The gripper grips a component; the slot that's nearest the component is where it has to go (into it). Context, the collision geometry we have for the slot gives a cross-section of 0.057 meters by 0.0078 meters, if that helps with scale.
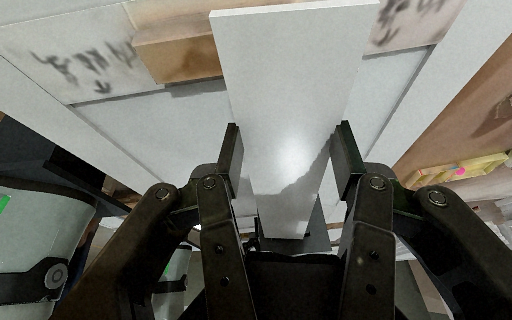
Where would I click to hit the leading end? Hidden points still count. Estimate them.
(283, 236)
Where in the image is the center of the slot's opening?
(290, 235)
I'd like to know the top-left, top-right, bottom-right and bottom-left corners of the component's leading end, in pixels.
(264, 234), (302, 235), (302, 239), (264, 237)
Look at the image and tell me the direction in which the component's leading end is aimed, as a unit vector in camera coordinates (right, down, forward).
[0.10, 0.55, 0.83]
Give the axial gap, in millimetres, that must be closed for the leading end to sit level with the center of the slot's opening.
Can't tell exactly from nearly end-on: probably 0 to 19 mm. A side view would help.
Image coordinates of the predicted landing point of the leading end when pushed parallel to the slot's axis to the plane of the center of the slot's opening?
(283, 237)
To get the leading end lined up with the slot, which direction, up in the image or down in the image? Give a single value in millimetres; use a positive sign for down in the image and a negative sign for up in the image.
-3
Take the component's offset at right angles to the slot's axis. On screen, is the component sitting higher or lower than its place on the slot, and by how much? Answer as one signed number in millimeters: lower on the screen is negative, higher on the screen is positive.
-3 mm
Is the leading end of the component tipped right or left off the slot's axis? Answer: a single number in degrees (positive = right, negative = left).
-2
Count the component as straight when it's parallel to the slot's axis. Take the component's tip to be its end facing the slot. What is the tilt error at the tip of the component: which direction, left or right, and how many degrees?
Left, 2°
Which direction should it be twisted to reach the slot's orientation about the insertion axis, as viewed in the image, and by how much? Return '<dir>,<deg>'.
counterclockwise,8
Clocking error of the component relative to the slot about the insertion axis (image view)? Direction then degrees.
CW 8 deg
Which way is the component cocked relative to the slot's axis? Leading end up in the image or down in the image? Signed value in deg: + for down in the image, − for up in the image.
4
